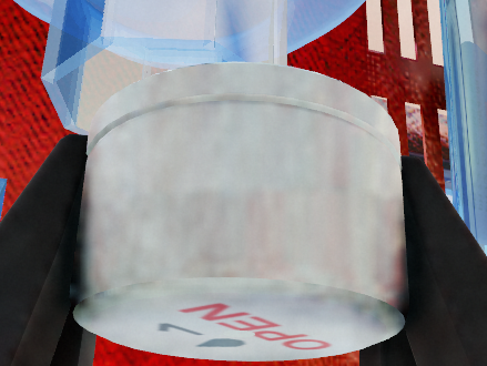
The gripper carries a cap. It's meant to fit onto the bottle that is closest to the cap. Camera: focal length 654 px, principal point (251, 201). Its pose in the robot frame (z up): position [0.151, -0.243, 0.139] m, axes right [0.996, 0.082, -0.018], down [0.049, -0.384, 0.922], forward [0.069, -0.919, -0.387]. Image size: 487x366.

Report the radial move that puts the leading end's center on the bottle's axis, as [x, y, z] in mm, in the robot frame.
[-8.3, -0.3, 0.0]
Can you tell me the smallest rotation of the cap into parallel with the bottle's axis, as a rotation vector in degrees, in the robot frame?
[1, 0, 0]
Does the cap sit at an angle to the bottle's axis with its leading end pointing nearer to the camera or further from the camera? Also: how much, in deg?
1.3° further
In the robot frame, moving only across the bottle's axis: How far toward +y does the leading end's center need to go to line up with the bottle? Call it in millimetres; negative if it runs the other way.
0
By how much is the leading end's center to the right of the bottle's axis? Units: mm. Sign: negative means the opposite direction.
8
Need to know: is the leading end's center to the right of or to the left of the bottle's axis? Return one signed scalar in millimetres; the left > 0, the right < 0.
-8
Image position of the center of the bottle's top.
(168, 108)
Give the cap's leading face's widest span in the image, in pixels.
309
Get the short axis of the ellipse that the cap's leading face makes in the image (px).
152
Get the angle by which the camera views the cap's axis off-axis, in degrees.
61.4
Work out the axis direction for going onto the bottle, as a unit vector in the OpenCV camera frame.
[0.02, -0.92, 0.39]
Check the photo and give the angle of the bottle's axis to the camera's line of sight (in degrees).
59.6
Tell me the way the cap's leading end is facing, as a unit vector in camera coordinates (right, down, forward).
[0.02, -0.91, 0.41]
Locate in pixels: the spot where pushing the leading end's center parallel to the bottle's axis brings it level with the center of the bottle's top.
(245, 111)
